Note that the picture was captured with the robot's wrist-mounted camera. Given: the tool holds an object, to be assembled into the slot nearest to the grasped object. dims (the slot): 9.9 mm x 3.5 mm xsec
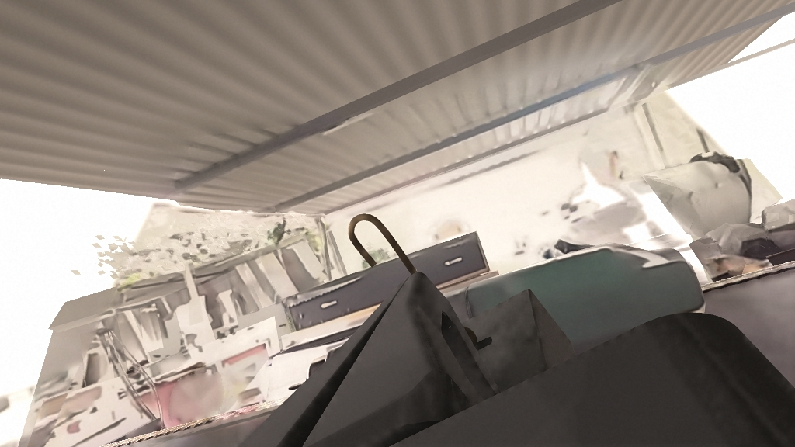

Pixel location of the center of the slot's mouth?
(477, 346)

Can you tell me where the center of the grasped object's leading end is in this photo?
(471, 350)

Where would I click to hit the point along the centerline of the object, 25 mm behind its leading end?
(418, 282)

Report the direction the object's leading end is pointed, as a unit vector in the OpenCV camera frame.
[0.61, 0.79, 0.08]

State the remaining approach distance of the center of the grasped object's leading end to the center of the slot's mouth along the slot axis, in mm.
0.4 mm

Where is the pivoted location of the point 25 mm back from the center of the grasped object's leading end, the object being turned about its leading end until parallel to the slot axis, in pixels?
(418, 289)

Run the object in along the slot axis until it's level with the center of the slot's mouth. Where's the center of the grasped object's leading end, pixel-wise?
(472, 351)

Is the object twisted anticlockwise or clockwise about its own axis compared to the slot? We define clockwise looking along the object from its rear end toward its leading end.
clockwise

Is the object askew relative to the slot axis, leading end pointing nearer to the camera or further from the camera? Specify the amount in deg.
11 deg nearer

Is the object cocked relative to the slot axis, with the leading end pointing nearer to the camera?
yes

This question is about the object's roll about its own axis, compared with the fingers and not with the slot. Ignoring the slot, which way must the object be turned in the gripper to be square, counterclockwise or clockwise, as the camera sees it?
It must be turned counterclockwise in the gripper.

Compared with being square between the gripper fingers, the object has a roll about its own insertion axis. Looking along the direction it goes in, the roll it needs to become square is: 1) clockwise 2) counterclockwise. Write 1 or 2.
2
